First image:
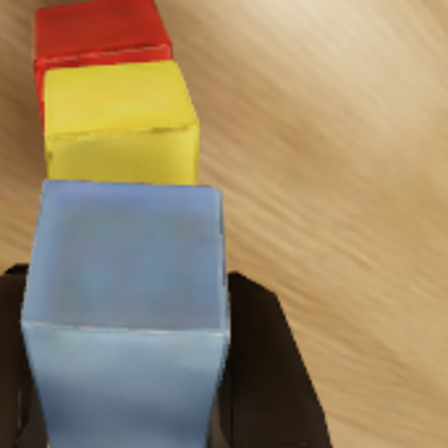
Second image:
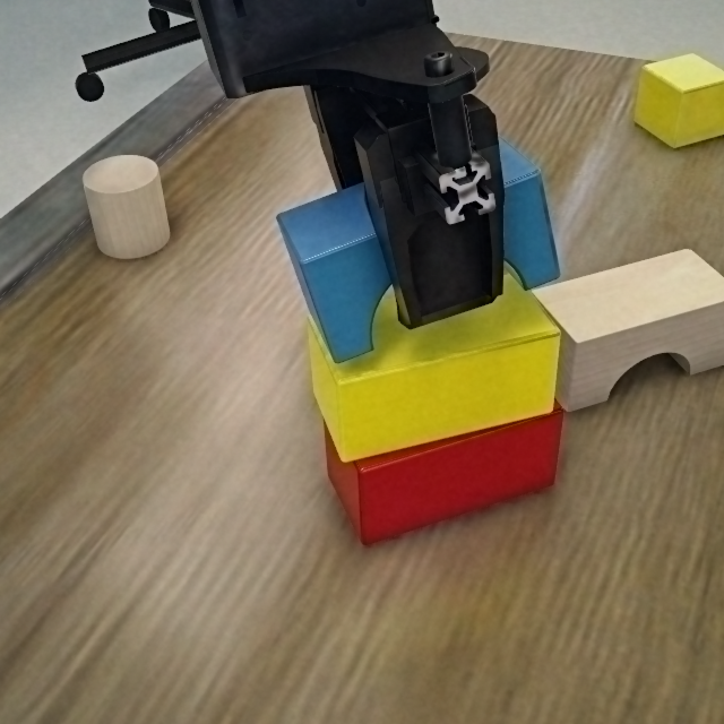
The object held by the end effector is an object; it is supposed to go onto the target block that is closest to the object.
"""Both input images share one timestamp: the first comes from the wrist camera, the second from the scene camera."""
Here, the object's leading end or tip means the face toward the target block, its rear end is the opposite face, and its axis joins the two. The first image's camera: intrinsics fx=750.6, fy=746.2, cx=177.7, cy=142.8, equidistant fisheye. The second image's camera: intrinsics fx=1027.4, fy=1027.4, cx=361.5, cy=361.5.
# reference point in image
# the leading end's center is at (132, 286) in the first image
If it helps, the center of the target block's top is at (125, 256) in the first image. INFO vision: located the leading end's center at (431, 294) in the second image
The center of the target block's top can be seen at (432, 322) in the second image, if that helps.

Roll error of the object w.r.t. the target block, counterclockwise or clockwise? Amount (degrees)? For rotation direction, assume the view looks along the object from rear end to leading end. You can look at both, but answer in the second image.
clockwise, 1°

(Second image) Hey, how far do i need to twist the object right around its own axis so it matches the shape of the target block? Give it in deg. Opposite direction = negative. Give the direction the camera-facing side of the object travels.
1

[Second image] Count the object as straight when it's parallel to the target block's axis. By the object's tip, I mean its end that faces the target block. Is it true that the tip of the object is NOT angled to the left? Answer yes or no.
yes

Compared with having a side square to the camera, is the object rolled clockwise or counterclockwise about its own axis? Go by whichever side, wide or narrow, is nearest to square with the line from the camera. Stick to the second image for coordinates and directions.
counterclockwise

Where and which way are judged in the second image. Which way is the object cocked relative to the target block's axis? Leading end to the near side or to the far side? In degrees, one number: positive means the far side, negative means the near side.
-5
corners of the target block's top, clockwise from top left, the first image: (41, 136), (203, 124), (192, 347), (64, 360)
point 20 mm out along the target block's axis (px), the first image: (139, 325)
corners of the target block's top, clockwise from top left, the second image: (305, 312), (516, 268), (563, 331), (336, 382)
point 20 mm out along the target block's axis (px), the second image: (432, 258)
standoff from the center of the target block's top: 9 mm
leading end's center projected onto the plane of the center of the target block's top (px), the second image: (431, 322)
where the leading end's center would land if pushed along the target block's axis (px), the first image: (126, 257)
